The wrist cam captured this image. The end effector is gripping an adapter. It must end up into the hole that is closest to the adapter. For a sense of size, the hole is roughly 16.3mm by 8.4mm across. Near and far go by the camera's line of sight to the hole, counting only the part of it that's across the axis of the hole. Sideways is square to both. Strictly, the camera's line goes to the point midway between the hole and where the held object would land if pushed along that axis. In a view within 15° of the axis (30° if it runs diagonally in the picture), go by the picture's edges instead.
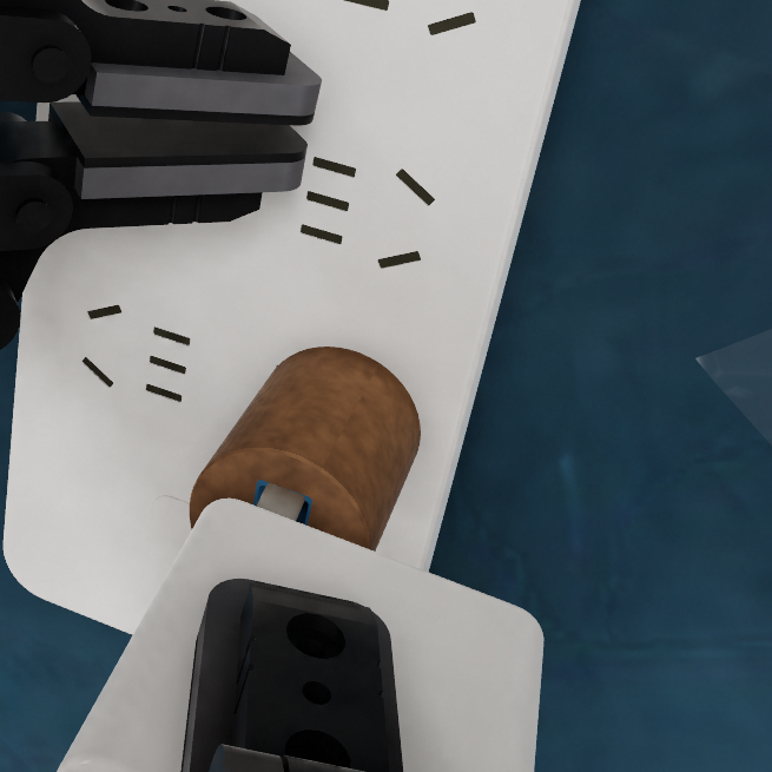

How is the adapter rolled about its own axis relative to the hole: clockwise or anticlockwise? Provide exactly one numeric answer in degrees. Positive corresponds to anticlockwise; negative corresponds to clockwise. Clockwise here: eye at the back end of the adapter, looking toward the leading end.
-4

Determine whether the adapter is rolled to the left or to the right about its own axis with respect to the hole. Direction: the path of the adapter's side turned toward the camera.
right

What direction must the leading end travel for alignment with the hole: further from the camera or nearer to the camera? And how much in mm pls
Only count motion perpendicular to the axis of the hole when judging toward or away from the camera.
4 mm further

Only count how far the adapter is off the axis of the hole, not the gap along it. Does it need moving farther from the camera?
Yes.

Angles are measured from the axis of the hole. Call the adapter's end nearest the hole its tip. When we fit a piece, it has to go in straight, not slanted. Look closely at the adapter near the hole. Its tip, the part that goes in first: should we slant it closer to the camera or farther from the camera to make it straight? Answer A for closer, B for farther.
A

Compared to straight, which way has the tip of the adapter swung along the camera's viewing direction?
Away from the camera

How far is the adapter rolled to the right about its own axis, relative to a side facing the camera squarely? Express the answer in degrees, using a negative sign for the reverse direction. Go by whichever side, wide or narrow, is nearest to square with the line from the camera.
-6

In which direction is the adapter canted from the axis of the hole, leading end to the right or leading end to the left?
left
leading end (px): [276, 524]
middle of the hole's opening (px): [276, 533]
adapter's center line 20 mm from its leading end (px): [240, 604]
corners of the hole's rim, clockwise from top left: [259, 484], [309, 502], [292, 581], [244, 563]
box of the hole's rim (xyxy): [244, 484, 309, 581]
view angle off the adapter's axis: 37°
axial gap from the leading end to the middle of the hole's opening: 3 mm
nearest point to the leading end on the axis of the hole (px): [269, 545]
